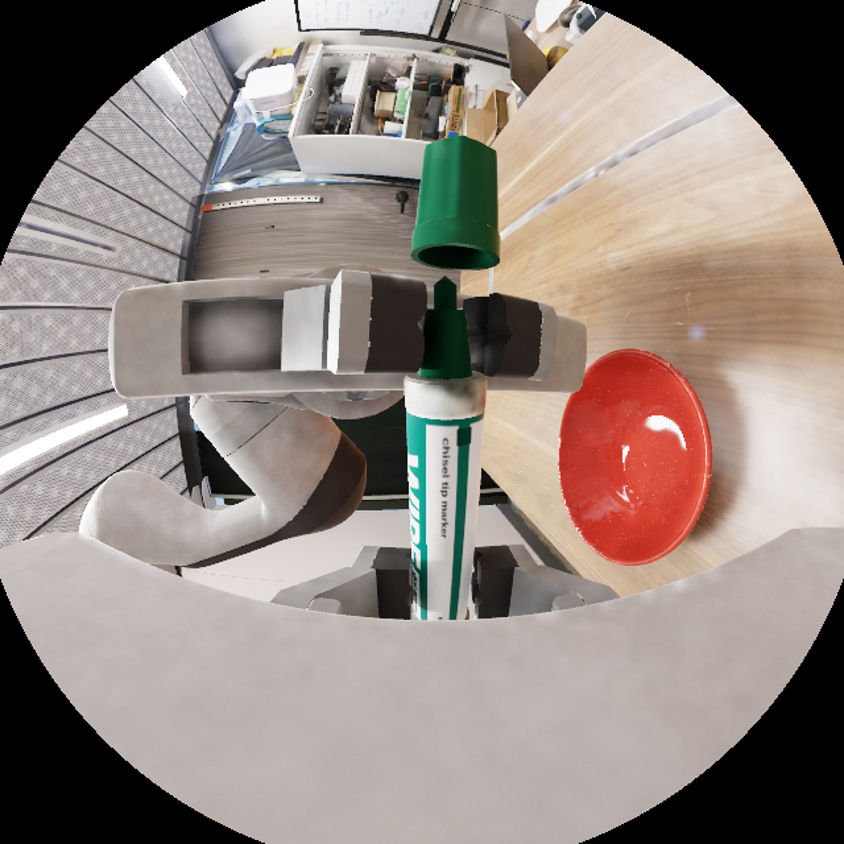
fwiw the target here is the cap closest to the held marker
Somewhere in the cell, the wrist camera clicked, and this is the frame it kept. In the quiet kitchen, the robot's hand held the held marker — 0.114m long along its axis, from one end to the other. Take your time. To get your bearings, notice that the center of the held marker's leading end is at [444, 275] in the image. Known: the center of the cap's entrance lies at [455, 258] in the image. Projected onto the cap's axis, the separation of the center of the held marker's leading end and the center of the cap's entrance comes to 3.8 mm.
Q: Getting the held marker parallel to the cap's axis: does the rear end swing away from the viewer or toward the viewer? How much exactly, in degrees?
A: Toward, 6.6 degrees
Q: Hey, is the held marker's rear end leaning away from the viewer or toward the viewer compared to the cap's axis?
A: Away
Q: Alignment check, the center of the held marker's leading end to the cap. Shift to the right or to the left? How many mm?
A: Right, 1.9 mm
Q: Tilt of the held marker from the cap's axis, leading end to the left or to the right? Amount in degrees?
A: Left, 3.9 degrees
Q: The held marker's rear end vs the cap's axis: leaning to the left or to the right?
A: Right
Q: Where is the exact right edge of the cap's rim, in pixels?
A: [493, 261]
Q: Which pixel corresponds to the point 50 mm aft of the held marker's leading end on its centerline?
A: [444, 501]
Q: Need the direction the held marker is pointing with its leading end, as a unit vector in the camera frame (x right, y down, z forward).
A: [-0.02, -0.95, -0.32]
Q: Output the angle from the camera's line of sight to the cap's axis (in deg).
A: 71.6 degrees
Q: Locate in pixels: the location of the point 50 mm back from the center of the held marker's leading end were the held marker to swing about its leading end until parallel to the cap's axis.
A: [428, 513]
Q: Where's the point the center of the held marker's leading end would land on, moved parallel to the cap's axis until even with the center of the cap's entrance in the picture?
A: [445, 257]
